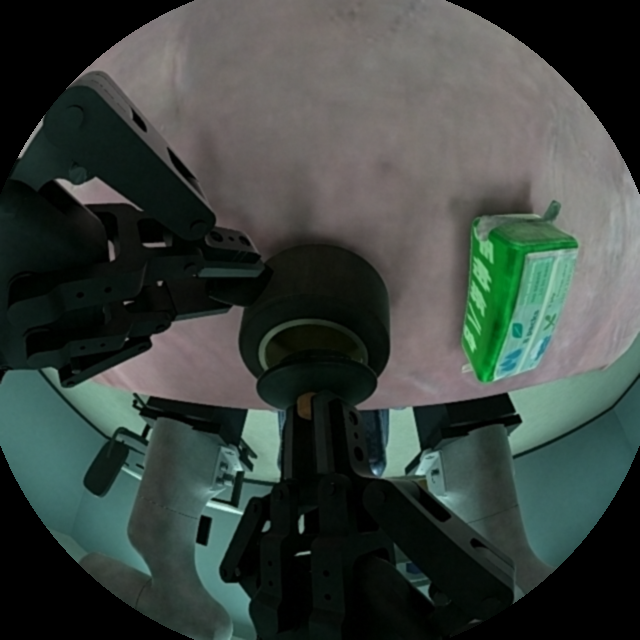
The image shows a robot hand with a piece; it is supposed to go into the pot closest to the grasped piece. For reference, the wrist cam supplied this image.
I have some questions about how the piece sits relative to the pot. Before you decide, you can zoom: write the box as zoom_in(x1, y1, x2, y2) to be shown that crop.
zoom_in(220, 240, 430, 450)
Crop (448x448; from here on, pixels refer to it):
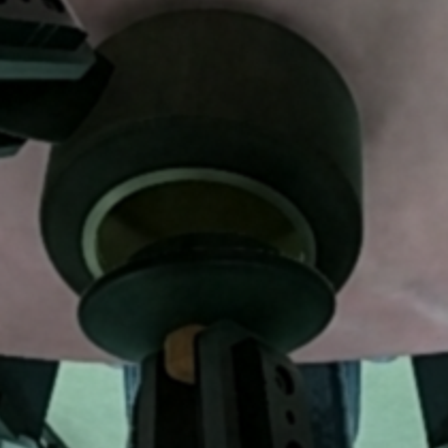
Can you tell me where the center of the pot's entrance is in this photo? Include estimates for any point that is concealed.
[197, 261]
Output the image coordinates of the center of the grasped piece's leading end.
[205, 279]
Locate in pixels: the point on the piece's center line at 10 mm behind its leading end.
[207, 315]
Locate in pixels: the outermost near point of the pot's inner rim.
[204, 179]
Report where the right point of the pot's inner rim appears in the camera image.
[302, 268]
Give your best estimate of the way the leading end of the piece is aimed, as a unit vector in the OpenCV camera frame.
[-0.06, -0.74, 0.67]
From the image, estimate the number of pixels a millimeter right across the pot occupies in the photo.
3.9
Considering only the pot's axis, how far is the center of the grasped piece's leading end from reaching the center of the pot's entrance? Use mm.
6.2 mm
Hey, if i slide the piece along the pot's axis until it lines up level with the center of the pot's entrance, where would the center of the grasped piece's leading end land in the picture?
[206, 260]
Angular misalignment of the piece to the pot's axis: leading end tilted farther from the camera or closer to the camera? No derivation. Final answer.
closer
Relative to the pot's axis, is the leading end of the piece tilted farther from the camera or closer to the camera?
closer
